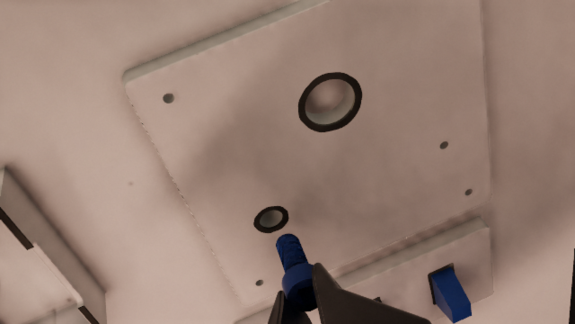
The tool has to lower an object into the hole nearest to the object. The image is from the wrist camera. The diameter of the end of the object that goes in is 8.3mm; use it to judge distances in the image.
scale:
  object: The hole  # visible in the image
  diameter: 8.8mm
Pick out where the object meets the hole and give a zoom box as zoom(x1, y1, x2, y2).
zoom(210, 190, 340, 320)
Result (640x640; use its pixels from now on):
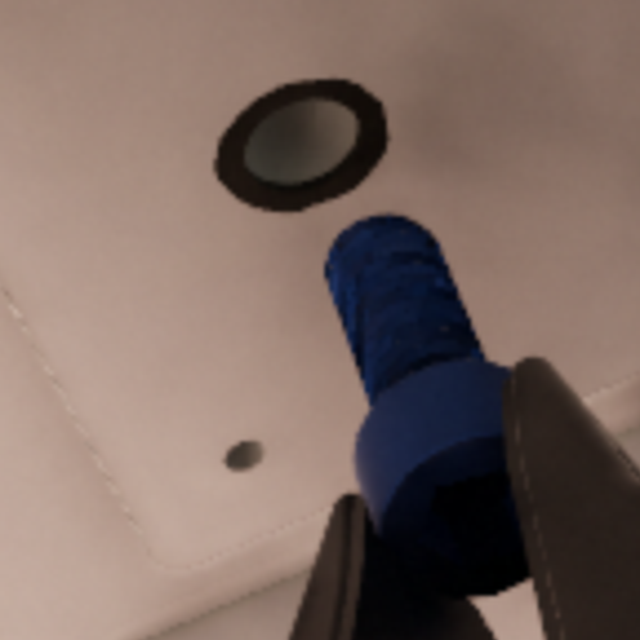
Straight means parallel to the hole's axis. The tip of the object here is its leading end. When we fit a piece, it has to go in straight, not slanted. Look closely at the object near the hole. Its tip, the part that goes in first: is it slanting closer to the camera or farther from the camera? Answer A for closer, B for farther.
B
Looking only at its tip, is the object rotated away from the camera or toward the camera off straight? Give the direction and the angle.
Away from the camera, 10°
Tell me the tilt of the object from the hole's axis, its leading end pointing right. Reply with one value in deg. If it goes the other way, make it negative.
1
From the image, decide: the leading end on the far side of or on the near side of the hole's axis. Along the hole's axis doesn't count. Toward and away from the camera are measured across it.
Far side
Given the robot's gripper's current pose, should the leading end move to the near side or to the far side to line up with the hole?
Near side
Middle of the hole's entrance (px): (303, 146)
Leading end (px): (382, 262)
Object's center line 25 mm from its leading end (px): (471, 485)
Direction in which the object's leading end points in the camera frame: [-0.22, -0.44, 0.87]
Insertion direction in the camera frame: [-0.29, -0.57, 0.77]
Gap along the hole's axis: 12.0 mm
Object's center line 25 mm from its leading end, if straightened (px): (497, 527)
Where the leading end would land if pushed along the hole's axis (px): (335, 152)
